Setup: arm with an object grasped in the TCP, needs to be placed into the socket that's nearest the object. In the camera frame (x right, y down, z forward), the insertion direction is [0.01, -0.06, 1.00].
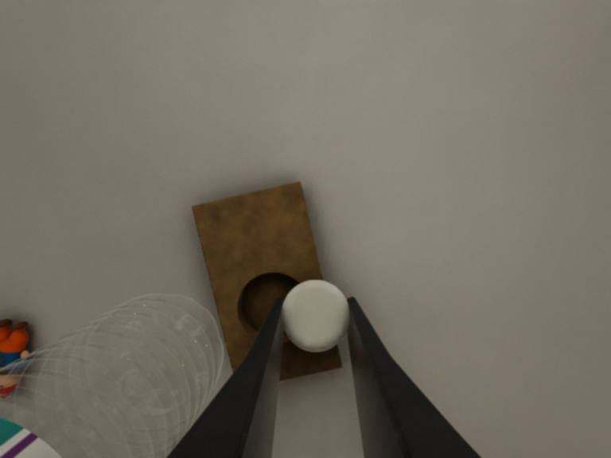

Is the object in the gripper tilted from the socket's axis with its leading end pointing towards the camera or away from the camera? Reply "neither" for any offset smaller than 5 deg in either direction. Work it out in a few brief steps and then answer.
Leading end at [315, 316]
10 mm back along its center line: [315, 313]
If it were straight, that would be at [315, 325]
The difference has a component of 10.9 px towards the camera
At about 2.44 px/mm, that's 10.9 / 2.44 = 4.5 mm
Its back end leans asin(4.5 / 10) = 27° that way, so its leading end points away from the camera
Final answer: Away

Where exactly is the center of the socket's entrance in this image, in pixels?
[273, 308]

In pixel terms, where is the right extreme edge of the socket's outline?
[309, 314]

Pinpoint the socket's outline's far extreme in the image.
[268, 343]

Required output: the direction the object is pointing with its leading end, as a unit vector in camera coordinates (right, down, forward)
[0.01, 0.40, 0.92]

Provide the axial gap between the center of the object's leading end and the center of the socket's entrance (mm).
8.7

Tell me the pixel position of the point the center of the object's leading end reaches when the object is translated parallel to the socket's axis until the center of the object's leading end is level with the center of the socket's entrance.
[314, 309]
